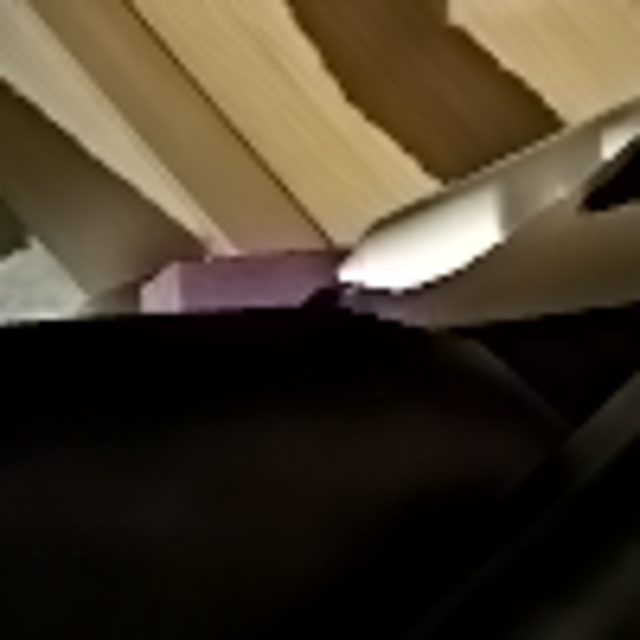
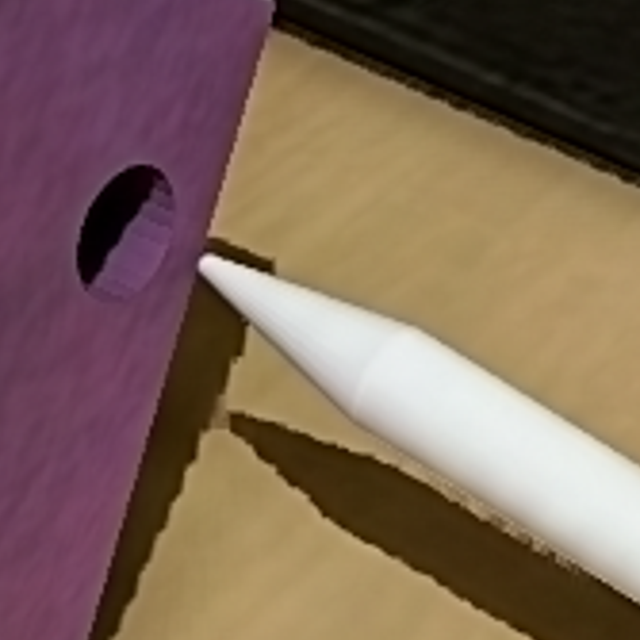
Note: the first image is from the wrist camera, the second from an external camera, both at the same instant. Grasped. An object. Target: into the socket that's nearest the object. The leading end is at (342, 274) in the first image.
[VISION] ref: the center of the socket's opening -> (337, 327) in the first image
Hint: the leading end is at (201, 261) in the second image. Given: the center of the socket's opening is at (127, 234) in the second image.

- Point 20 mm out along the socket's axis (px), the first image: (374, 315)
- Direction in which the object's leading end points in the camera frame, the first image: [-0.47, 0.28, 0.84]
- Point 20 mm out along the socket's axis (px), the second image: (367, 335)
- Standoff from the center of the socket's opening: 2.3 mm
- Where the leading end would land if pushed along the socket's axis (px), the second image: (175, 250)
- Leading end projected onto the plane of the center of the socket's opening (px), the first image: (338, 276)
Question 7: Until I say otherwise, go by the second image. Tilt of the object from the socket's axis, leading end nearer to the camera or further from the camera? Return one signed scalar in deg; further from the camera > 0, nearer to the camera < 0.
-5
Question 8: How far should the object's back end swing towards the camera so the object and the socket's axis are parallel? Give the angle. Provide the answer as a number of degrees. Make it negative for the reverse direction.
5
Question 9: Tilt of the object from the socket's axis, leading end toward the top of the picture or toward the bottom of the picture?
Up
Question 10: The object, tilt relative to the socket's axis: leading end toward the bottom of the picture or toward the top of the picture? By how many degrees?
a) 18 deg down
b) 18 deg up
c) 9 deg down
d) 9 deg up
d
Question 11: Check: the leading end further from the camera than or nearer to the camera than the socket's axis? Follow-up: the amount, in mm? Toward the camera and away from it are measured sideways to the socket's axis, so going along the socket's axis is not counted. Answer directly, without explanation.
Further, 6.5 mm
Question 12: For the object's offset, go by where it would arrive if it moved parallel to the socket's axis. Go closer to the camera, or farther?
Closer.
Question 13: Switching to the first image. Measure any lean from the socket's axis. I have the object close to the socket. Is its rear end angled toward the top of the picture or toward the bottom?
Top
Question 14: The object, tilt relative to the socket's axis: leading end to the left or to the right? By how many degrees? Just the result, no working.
Left, 9 deg
